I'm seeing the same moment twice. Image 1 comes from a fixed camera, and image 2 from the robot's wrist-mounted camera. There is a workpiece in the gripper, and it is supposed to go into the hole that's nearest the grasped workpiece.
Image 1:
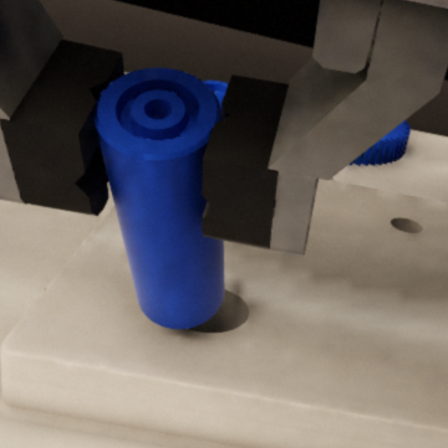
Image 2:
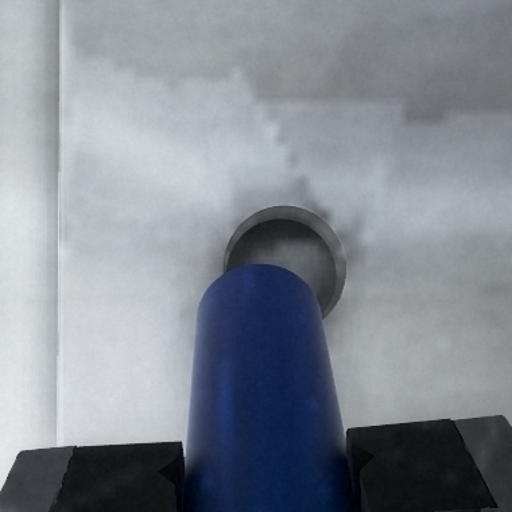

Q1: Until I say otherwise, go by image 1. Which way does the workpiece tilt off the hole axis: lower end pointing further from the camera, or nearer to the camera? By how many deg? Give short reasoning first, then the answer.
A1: If it were straight, the workpiece would be seen about 58° from end-on
It's seen about 29° from end-on
Its top leans 58 - 29 = 29° nearer to the camera, so its lower end points further from the camera
So: Further, 29°
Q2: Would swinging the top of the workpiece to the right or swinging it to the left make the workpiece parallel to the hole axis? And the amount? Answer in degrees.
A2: Right, 5°
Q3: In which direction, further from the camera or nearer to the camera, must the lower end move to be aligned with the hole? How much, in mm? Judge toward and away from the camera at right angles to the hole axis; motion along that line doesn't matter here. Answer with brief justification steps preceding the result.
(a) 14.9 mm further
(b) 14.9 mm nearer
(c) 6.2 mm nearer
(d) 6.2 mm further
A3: Lower end at (181, 291), hole at (207, 307)
Gap along the axis ≈ 7.1 mm
Pushed straight in, it lands at (178, 322)
Its miss has a component of 17.6 px nearer to the camera
Scale that way ≈ 2.86 px/mm
Offset = 17.6 / 2.86 = 6.2 mm
So: d
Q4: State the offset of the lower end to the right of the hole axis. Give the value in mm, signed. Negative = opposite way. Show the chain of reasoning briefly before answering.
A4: Lower end at (181, 291), hole at (207, 307)
Gap along the axis ≈ 7.1 mm
Pushed straight in, it lands at (178, 322)
Its miss has a component of 27.0 px to the left
Scale that way ≈ 5.18 px/mm
Offset = 27.0 / 5.18 = 5.2 mm
So: -5.2
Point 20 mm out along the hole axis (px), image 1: (217, 219)
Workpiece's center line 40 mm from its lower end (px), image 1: (163, 154)
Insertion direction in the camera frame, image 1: [-0.19, 0.86, 0.47]
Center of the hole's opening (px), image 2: (284, 267)
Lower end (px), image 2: (258, 320)
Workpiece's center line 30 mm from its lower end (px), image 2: (267, 475)
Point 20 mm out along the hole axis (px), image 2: (291, 253)
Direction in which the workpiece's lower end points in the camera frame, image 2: [-0.03, -0.18, 0.98]
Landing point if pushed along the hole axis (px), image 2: (258, 322)
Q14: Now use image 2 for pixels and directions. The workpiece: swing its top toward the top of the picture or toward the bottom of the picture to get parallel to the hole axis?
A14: Up
